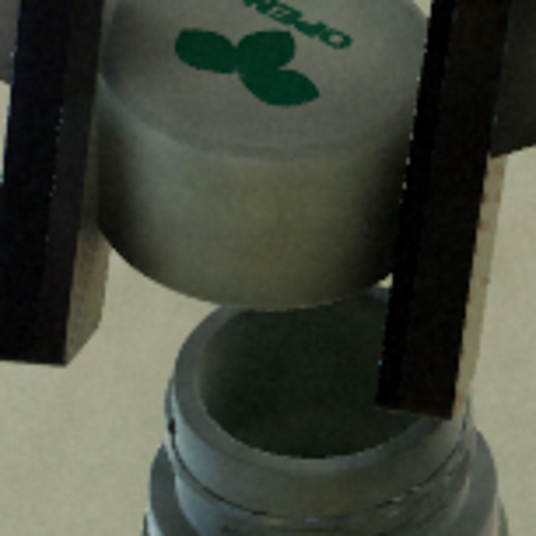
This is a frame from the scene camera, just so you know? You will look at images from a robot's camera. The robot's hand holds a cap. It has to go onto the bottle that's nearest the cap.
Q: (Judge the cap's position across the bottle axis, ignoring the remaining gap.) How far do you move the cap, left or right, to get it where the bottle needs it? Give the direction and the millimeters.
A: 4.0 mm right
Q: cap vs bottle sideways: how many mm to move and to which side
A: 4.0 mm, right
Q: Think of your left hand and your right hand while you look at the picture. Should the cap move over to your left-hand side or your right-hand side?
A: It should move over to the right-hand side.
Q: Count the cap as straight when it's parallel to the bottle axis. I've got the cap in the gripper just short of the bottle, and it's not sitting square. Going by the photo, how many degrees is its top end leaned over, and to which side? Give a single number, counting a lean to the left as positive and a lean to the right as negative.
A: -4°
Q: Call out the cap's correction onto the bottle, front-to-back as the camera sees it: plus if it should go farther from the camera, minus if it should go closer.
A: -4.7 mm
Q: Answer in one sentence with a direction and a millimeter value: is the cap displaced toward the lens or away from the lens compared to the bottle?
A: It is displaced 4.7 mm away from the lens.
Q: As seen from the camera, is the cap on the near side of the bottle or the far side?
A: far
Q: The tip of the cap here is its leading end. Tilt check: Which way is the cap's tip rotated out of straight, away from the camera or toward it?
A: The tip is rotated 2° toward the camera.
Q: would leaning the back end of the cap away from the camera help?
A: no
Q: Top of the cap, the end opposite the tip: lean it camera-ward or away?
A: Camera-ward
